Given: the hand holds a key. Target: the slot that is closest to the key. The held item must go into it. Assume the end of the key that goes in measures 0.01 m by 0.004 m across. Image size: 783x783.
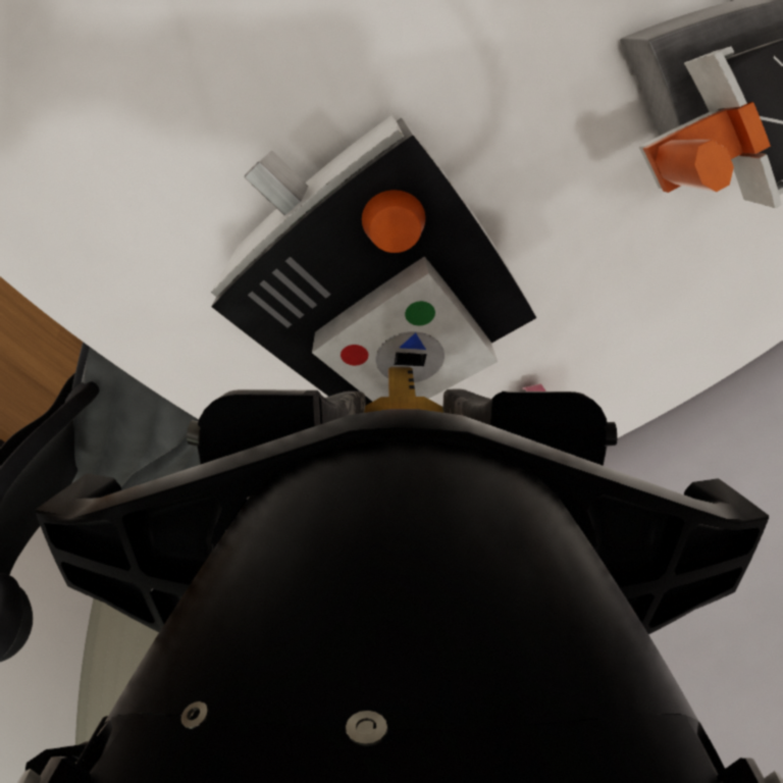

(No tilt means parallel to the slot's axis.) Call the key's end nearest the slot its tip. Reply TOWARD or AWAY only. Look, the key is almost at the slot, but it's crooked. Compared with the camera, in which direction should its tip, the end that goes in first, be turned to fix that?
TOWARD
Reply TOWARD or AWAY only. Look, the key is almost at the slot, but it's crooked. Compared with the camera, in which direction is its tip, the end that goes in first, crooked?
AWAY
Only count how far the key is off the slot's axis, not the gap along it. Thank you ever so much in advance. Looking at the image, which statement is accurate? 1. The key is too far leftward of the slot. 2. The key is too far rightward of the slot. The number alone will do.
1
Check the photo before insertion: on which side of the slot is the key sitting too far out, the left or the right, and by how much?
The left, 4.7 mm
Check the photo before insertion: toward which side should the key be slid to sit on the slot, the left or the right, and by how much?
The right, 4.7 mm
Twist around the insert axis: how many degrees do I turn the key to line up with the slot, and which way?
6.1°, clockwise
